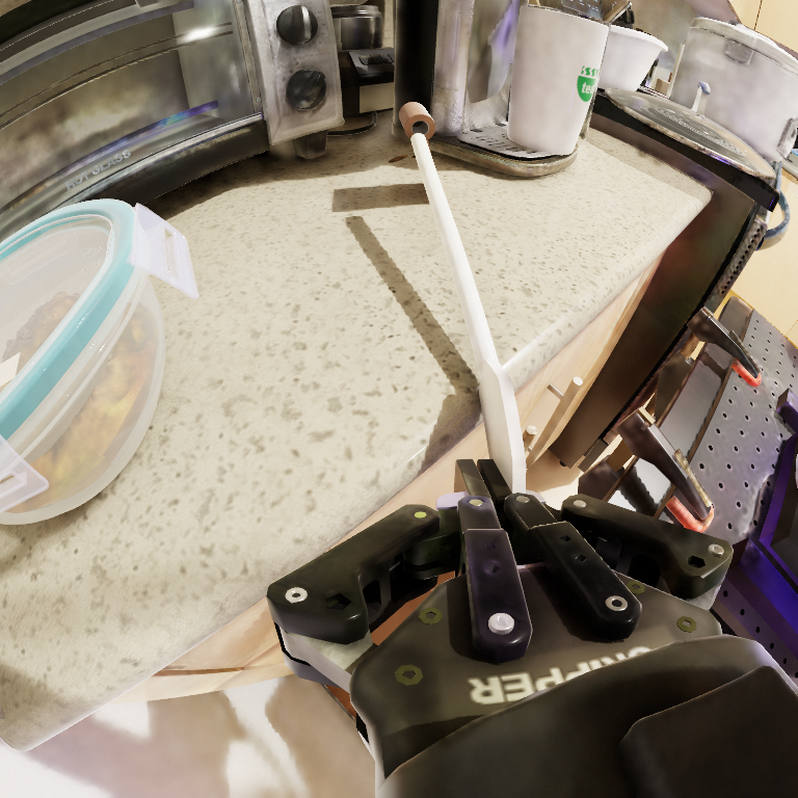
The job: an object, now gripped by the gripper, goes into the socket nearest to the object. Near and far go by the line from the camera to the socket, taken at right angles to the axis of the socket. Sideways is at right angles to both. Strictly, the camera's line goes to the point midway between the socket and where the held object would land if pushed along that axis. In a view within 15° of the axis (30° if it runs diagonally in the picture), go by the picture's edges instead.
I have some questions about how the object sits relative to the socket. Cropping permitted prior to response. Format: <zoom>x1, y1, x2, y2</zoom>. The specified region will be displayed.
<zoom>360, 90, 470, 200</zoom>
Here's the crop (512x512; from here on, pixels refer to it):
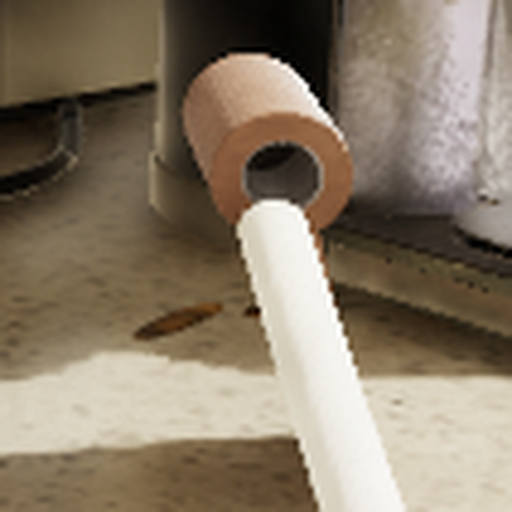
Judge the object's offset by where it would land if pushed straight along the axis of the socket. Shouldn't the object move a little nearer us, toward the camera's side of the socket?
Yes
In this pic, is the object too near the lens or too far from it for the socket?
Too far
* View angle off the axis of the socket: 19°
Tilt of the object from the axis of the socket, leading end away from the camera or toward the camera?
Toward
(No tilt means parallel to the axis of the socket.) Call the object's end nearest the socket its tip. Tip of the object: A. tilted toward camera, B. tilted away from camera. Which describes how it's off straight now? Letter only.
A
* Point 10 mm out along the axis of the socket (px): [292, 195]
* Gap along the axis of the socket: 10.0 mm
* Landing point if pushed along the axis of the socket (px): [261, 203]
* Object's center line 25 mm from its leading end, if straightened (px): [296, 276]
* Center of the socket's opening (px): [282, 177]
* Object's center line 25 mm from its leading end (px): [297, 320]
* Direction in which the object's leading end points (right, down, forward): [-0.12, -0.94, 0.31]
